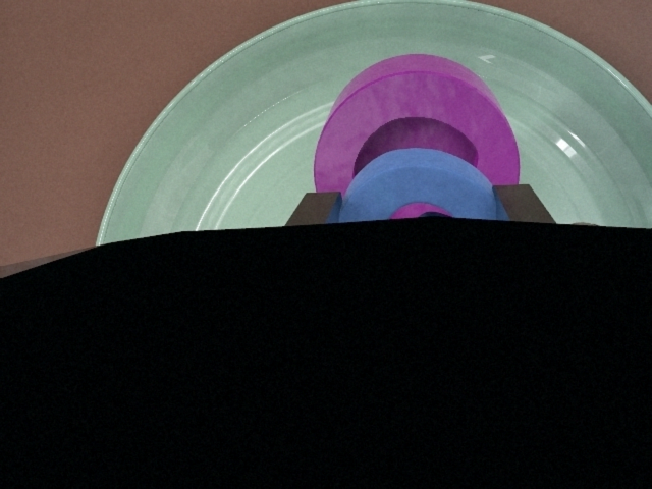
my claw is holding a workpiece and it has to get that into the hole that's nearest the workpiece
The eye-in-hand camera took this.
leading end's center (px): (416, 218)
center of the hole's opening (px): (415, 174)
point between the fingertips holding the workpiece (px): (417, 239)
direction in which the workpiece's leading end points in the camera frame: [0.10, -0.39, 0.92]
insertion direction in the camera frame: [0.10, -0.39, 0.91]
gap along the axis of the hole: 47 mm
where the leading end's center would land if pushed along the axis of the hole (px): (415, 153)

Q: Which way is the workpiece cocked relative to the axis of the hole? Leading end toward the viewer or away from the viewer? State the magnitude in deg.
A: 0°

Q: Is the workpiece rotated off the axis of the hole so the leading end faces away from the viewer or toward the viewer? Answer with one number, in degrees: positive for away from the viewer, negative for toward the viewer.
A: 0

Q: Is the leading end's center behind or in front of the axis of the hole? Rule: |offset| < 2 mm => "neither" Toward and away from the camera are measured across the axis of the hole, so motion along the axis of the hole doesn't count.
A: in front

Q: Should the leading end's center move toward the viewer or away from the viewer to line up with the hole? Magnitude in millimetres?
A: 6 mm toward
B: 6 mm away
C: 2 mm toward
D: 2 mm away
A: B

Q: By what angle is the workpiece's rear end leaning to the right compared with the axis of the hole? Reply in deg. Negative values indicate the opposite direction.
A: 0
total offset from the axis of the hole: 6 mm
